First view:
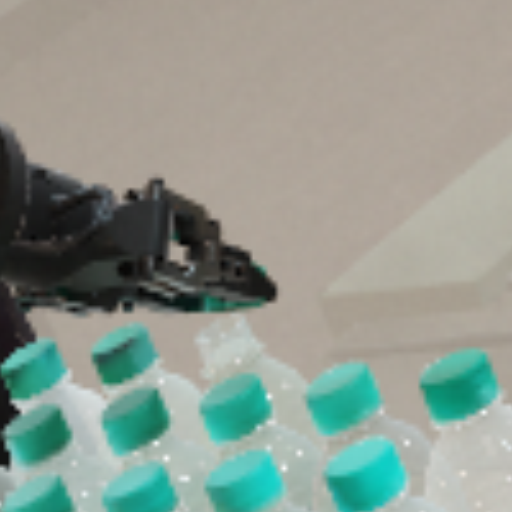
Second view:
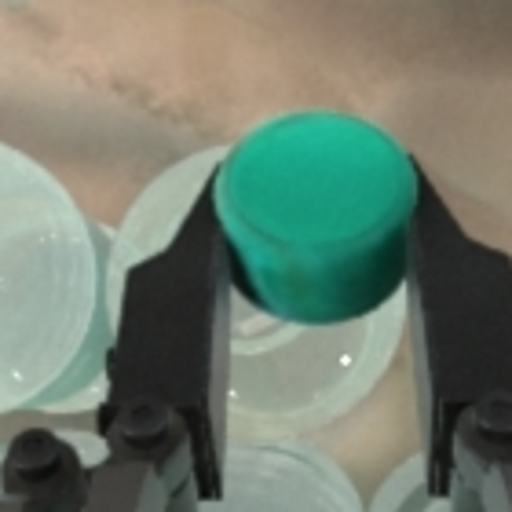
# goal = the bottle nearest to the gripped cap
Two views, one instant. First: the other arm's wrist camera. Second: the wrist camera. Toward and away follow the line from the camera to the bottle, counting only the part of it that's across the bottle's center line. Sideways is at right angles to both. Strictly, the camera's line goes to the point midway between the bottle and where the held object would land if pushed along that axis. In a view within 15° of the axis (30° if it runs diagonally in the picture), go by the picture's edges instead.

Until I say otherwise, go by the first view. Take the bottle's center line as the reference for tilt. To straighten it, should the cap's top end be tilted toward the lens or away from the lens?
Toward the lens, 23.9 degrees.
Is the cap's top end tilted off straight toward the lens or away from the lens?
Away from the lens, 23.9 degrees.
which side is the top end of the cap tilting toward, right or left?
right
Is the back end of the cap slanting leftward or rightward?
It slants rightward.
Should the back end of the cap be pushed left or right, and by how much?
Left, 19.6°
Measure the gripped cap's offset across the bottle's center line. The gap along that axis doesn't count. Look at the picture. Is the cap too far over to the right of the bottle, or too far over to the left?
right
